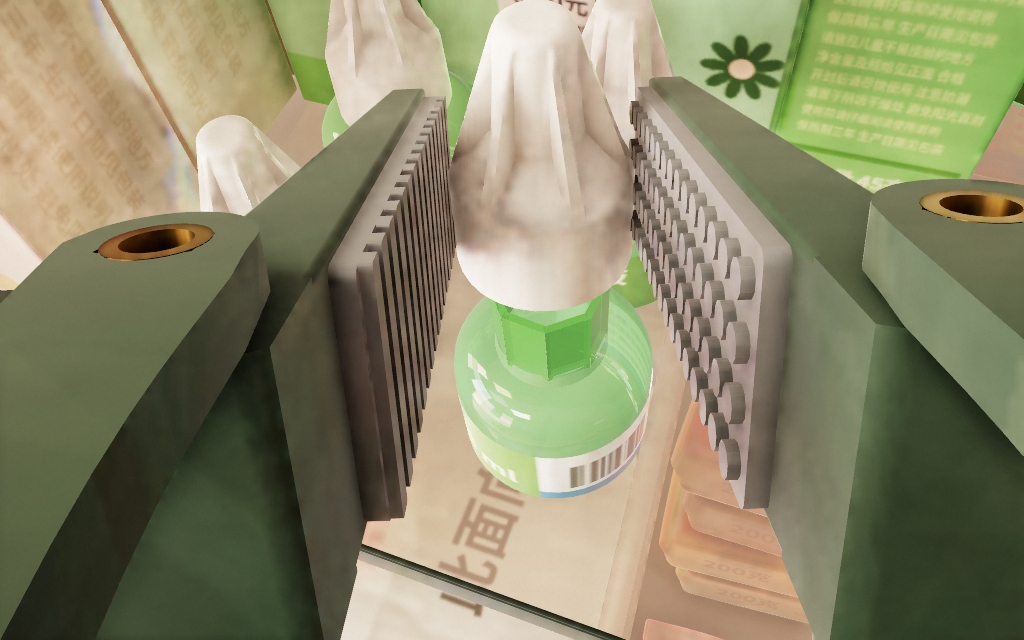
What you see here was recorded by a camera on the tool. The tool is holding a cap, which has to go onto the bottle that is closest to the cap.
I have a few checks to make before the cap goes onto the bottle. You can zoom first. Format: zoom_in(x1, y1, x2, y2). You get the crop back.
zoom_in(240, 20, 750, 530)
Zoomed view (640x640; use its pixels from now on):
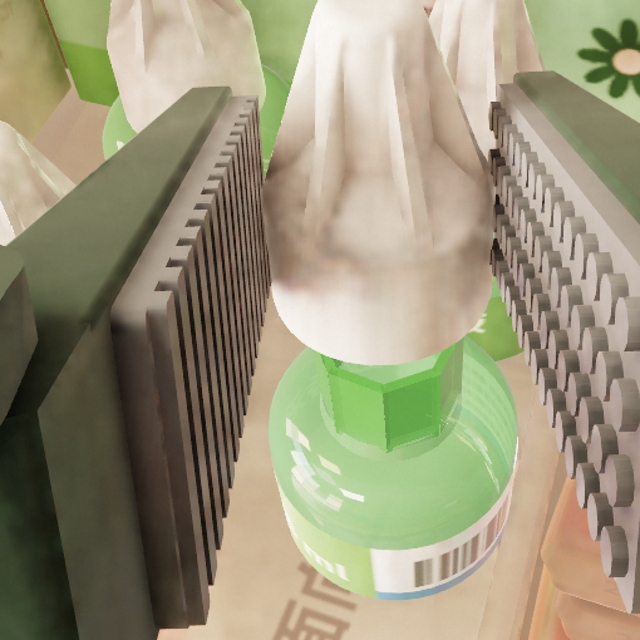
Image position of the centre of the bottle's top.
(386, 327)
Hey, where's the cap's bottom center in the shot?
(381, 281)
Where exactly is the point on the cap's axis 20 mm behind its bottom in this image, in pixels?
(375, 155)
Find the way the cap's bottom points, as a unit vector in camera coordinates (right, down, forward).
[0.06, 0.61, 0.79]
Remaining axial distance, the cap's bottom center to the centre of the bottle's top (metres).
0.0173 m
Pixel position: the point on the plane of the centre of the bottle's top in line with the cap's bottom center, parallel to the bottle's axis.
(386, 359)
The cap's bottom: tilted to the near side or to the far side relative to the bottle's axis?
near side
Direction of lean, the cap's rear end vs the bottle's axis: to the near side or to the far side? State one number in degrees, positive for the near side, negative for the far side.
-5
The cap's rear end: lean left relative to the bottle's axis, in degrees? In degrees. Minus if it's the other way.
-1
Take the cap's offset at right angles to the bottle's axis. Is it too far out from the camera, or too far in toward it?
Too far in toward the camera, 5.4 mm.
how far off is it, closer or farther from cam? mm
closer, 5.4 mm
